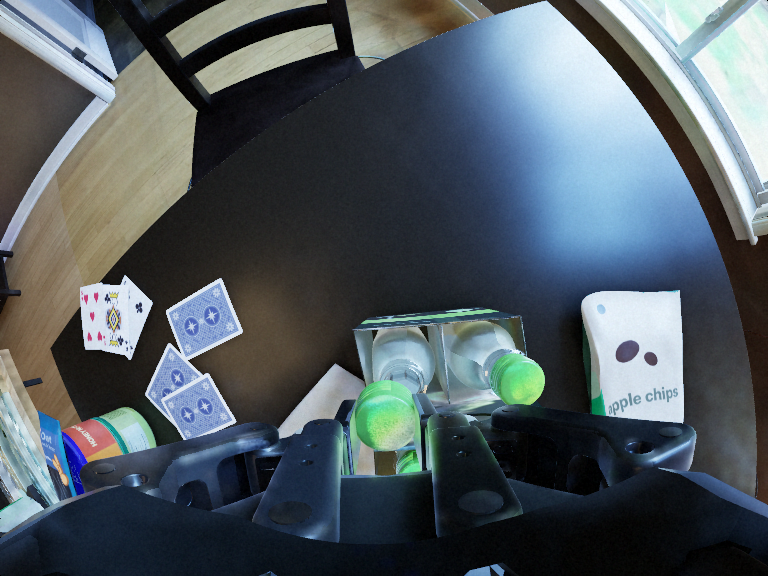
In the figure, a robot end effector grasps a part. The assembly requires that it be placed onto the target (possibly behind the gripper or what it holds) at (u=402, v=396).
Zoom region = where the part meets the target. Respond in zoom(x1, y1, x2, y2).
zoom(330, 340, 450, 460)
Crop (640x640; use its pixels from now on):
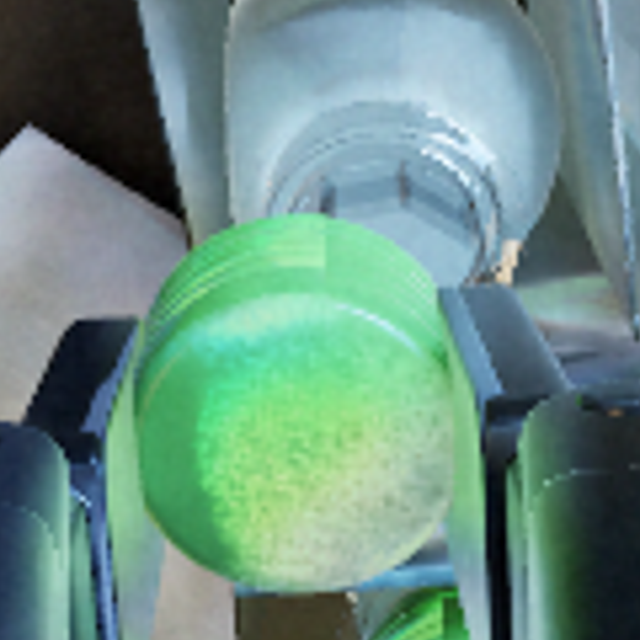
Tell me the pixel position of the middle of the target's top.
(386, 302)
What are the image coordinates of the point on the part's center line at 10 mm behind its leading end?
(297, 410)
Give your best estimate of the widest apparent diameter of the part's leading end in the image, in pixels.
317
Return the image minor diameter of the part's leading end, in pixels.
284
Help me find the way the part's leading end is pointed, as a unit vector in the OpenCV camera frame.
[0.02, -0.04, 1.00]
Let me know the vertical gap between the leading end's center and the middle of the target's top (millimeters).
16
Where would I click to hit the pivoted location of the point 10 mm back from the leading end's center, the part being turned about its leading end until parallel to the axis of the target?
(295, 404)
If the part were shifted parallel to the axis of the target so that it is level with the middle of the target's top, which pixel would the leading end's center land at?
(304, 301)
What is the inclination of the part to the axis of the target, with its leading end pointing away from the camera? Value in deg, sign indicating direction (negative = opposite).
-3
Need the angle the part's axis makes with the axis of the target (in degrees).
3
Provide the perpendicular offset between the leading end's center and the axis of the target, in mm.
7
